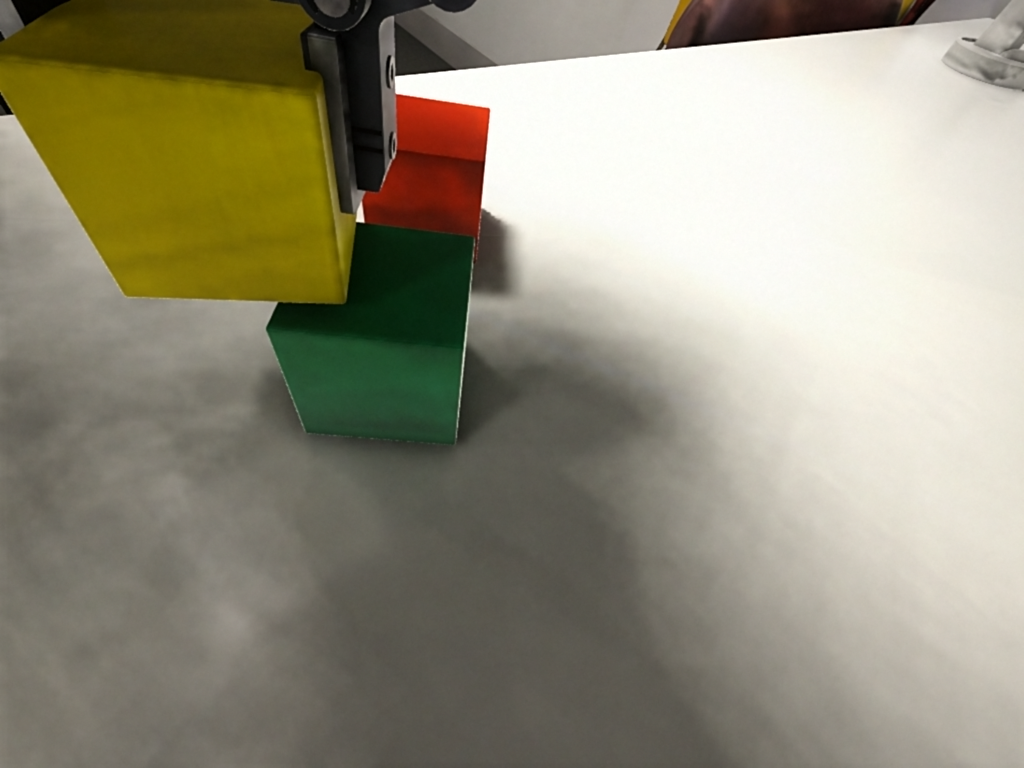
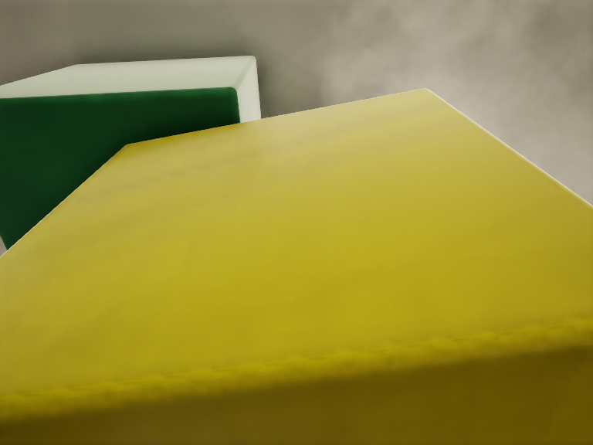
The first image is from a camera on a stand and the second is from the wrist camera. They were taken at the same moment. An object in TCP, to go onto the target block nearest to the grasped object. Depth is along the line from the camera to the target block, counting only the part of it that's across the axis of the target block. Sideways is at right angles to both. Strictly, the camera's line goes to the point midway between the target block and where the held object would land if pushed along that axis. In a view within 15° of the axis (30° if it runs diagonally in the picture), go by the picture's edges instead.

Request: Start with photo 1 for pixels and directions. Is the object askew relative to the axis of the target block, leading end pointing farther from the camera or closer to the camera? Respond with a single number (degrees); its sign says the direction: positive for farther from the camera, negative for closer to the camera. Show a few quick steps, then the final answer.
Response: If it were straight, the object would be seen about 55° from end-on
It's seen about 56° from end-on
Its rear end leans 56 - 55 = 1° farther from the camera, so its leading end points closer to the camera
Answer: -1
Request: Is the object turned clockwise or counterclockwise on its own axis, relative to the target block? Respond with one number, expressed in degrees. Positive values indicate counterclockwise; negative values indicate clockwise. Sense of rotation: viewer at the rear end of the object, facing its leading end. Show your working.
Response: Across its leading end, its midline runs from (158, 236) to (353, 247)
Matched to the target block, that would run from (163, 229) to (351, 254)
So it's rolled about 8° counterclockwise
Answer: 8
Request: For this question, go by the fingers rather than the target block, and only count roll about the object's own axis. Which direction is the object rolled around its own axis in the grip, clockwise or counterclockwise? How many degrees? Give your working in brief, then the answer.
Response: Across its leading end, its midline runs from (158, 236) to (353, 247)
Square in the fingers, that would run from (164, 228) to (351, 255)
So it's rolled about 9° counterclockwise
Answer: counterclockwise, 9 deg
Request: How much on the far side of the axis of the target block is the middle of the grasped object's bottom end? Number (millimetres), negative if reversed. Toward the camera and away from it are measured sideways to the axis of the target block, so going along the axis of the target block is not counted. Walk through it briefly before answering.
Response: Photo 1: leading end at (259, 242), target block at (383, 275)
Photo 2: leading end at (299, 244), target block at (123, 227)
Let g be the gap along the axis, d the offset away from photo 1's camera, and s the offset to the right in photo 1
s ≈ -30.1 mm
In photo 1 it looks 10.1 mm out along the axis: 0.77 g + 0.63 d + 0.09 s = 10.1
In photo 2 it looks 27.1 mm across the axis (right is positive): 0.9 d - 0.43 s = 27.1
Solving: g = 3.8 mm, d = 15.7 mm
Answer: 15.7
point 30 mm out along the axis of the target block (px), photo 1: (373, 174)
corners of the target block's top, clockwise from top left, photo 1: (316, 214), (476, 234), (464, 349), (262, 329)
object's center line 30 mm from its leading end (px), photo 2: (301, 378)
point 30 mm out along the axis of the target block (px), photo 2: (36, 343)
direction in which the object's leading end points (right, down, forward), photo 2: [0.00, -0.50, 0.87]
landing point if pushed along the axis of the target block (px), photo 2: (298, 234)
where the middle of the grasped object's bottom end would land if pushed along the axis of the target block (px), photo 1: (263, 253)
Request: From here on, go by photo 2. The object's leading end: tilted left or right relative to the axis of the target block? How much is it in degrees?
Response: right, 1 deg
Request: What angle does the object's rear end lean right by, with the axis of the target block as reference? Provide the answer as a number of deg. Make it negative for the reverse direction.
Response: -1
